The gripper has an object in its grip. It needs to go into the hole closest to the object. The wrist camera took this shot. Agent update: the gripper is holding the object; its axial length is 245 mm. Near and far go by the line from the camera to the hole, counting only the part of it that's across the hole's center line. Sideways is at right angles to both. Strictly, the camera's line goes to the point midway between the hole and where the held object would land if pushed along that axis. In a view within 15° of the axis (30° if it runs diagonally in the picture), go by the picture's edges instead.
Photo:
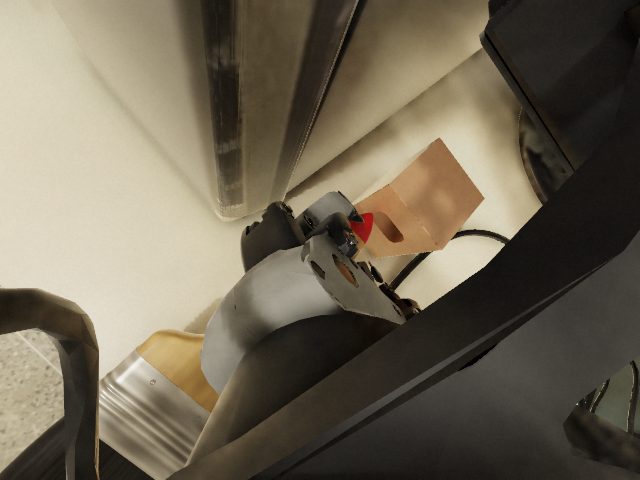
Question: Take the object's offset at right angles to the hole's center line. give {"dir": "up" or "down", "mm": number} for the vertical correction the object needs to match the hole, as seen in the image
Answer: {"dir": "down", "mm": 15.9}
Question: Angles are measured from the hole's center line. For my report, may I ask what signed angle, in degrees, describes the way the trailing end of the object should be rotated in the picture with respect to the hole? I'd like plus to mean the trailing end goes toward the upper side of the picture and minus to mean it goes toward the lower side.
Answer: +4.7°
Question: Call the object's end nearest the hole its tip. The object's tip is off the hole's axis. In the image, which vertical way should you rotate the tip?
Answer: Down
